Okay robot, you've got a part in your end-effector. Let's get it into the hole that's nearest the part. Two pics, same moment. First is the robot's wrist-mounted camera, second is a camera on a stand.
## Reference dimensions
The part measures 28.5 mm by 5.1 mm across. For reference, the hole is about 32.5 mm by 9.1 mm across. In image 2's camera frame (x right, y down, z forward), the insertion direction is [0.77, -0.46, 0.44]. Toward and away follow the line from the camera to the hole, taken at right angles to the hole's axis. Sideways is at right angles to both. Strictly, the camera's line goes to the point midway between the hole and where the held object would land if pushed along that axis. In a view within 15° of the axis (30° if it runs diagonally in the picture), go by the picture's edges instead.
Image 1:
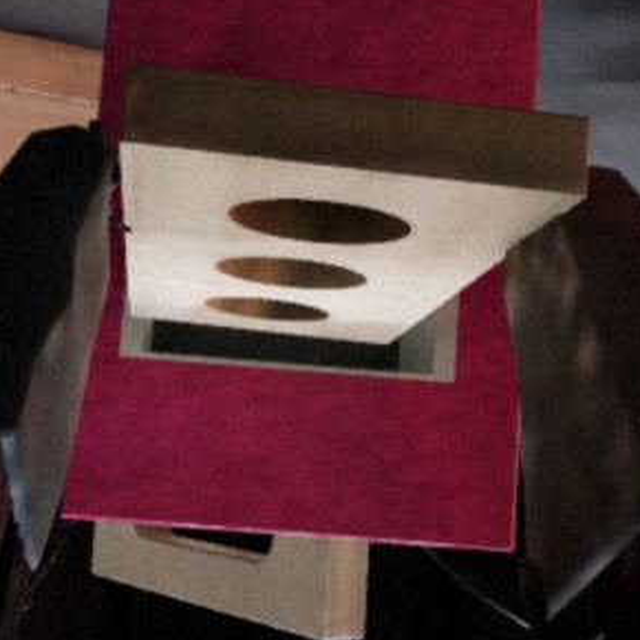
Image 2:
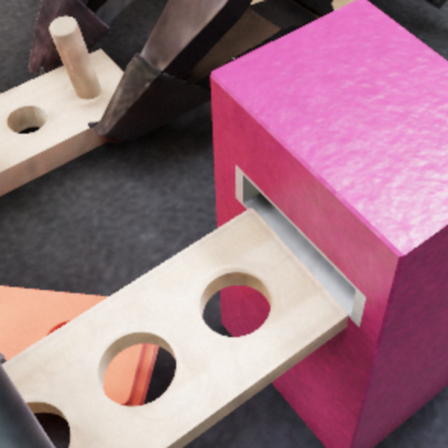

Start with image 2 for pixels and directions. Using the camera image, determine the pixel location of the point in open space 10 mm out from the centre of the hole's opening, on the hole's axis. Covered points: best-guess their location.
(252, 270)
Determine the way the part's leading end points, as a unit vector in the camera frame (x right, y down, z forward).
[0.79, -0.49, 0.36]
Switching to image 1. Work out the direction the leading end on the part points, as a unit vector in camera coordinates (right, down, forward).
[-0.07, 0.22, 0.97]
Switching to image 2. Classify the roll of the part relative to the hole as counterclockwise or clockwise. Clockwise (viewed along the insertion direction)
clockwise
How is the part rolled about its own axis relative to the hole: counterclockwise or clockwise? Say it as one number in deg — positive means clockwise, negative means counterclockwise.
2
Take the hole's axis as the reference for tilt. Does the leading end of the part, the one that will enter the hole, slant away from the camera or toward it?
toward
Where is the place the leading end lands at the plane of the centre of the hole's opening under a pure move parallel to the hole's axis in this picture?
(306, 259)
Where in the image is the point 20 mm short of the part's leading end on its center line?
(208, 325)
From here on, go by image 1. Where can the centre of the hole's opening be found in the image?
(290, 322)
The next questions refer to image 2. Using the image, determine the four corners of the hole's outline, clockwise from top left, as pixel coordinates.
(242, 174), (356, 289), (350, 316), (243, 203)
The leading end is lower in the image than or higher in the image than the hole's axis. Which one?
lower
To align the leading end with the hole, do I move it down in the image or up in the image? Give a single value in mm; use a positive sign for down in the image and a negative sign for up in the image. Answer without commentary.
-3.7
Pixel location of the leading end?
(298, 264)
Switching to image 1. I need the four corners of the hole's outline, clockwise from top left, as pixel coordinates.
(148, 270), (437, 293), (432, 374), (141, 351)
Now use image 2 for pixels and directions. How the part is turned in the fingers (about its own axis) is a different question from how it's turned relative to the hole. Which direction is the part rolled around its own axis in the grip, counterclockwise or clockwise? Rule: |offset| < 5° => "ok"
ok
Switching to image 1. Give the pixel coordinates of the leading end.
(261, 307)
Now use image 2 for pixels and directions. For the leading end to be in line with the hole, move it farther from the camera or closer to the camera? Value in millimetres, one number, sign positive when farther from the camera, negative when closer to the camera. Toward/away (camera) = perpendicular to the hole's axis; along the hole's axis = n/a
0.4
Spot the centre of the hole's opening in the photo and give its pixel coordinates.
(295, 243)
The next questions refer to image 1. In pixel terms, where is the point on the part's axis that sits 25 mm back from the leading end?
(284, 265)
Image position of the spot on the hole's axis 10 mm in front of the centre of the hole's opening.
(297, 316)
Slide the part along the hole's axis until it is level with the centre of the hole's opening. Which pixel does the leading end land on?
(260, 309)
